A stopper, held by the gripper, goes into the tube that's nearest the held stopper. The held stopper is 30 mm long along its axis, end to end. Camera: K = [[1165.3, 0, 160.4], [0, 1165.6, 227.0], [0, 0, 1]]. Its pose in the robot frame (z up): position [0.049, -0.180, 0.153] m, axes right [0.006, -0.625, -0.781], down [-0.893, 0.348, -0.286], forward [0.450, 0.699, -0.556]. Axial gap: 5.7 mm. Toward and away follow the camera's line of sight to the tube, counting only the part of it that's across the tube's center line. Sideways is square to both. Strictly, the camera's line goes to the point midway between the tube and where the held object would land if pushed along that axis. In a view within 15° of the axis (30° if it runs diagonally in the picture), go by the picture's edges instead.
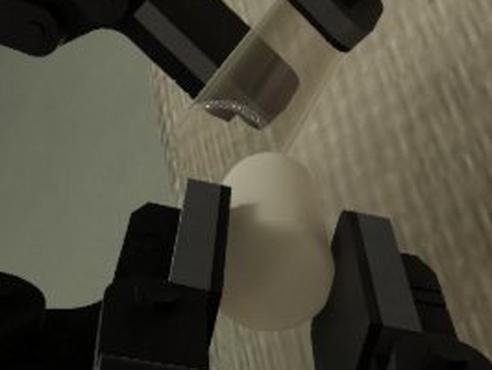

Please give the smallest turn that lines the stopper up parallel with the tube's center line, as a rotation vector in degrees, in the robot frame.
[-9, 7, -10]

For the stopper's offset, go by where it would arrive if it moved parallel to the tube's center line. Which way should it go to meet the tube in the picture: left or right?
Left

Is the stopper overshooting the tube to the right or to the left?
right

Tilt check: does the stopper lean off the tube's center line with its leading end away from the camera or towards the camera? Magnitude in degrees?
away, 10.2°

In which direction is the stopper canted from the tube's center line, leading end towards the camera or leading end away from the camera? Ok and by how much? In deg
away, 10.2°

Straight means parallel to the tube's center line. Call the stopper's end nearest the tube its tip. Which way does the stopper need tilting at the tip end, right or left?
Right

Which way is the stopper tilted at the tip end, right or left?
Left

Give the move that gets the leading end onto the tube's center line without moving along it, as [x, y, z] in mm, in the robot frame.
[4.4, 5.4, 7.9]

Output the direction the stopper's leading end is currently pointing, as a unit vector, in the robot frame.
[0.80, 0.42, -0.43]

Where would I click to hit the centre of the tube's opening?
(222, 155)

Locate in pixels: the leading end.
(268, 194)

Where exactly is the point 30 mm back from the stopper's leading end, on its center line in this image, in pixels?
(269, 279)

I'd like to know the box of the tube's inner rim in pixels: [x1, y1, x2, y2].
[175, 109, 271, 199]

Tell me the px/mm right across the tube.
5.7

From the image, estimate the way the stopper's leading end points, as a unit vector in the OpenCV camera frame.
[0.08, -0.44, 0.89]

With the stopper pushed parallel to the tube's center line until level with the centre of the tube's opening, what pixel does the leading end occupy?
(277, 179)

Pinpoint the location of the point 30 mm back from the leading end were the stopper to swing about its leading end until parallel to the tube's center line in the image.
(216, 284)
